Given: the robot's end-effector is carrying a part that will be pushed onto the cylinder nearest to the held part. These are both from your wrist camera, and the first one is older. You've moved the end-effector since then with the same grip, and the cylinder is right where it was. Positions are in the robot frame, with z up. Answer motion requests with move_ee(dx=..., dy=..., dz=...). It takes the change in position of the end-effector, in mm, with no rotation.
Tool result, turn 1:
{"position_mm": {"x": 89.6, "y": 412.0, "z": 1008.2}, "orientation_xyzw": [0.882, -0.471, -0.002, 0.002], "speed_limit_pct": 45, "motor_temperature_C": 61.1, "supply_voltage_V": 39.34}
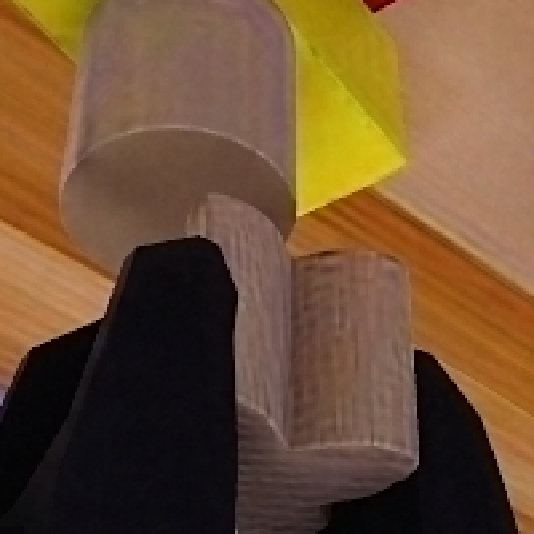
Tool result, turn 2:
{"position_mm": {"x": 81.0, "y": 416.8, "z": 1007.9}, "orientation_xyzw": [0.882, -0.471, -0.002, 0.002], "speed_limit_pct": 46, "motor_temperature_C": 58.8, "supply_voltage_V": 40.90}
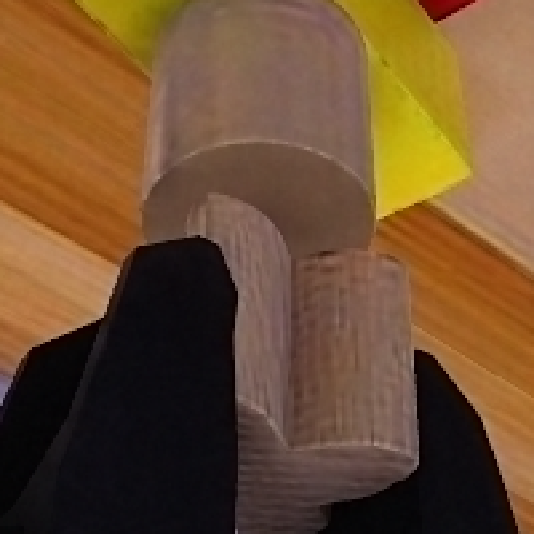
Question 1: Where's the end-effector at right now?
{"x": 81.0, "y": 416.8, "z": 1007.9}
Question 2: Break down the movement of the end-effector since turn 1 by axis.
{"x": -8.6, "y": 4.8, "z": -0.3}
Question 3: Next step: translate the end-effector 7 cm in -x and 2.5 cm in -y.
move_ee(dx=-70.0, dy=-25.0, dz=0.0)
